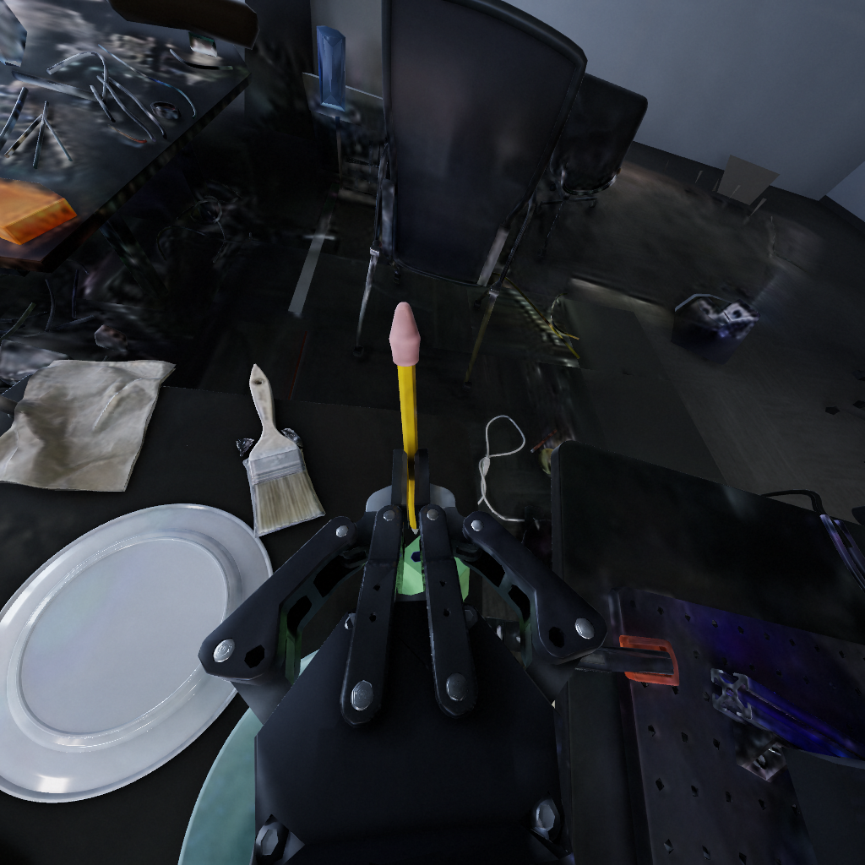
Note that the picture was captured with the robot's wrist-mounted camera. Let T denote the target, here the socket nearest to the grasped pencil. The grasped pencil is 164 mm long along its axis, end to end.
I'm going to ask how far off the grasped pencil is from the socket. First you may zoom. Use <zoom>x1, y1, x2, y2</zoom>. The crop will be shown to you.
<zoom>350, 480, 450, 580</zoom>
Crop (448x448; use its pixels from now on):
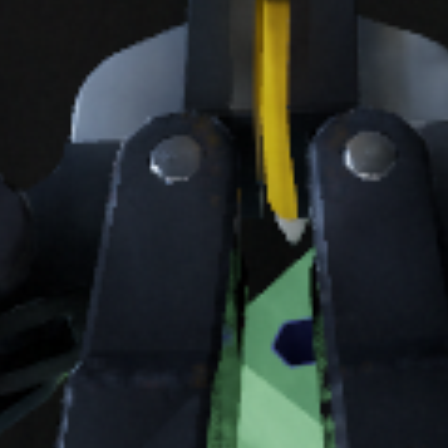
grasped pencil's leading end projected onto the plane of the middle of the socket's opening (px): [301, 341]
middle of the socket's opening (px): [301, 341]
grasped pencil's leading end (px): [294, 246]
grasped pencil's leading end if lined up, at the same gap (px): [294, 246]
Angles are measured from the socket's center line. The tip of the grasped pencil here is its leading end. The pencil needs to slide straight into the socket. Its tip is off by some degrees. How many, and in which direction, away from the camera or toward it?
12.3 degrees, away from the camera.
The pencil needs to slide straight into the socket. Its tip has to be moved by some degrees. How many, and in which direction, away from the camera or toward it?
12.3 degrees, toward the camera.
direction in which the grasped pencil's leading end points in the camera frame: [-0.01, 0.75, 0.66]
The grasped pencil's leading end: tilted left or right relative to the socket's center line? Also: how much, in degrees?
left, 0.7°
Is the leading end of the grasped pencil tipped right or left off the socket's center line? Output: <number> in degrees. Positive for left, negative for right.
0.7
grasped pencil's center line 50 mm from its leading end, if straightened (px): [276, 6]
